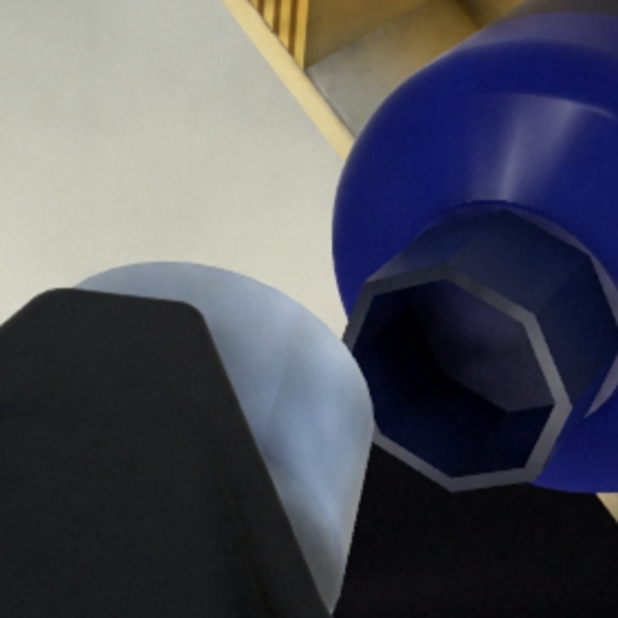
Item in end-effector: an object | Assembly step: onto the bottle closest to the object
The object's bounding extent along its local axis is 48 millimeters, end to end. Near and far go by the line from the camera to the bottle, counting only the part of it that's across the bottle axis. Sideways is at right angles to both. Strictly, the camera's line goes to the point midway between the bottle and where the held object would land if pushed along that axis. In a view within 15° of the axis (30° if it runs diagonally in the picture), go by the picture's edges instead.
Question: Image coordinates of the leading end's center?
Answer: [198, 398]

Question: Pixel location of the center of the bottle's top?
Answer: [448, 380]

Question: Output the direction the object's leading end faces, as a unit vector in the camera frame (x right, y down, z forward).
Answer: [0.21, -0.57, 0.80]

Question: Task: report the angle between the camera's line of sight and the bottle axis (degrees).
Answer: 37.8

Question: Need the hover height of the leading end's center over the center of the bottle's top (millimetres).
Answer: 24

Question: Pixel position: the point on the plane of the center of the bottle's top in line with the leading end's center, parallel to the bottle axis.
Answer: [339, 282]

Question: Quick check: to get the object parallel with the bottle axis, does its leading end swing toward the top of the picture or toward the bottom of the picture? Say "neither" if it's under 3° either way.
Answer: down

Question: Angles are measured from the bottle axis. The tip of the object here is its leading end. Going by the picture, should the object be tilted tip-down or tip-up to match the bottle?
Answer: tip-down

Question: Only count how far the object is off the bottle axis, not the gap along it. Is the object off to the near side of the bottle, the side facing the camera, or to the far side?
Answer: far

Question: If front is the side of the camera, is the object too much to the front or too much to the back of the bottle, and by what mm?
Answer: Too much to the back, 2 mm.

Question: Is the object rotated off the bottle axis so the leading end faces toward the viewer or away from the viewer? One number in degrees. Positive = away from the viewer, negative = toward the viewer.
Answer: 3.1

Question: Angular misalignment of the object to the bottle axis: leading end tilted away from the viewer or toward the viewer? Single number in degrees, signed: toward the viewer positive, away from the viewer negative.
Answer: -3.1
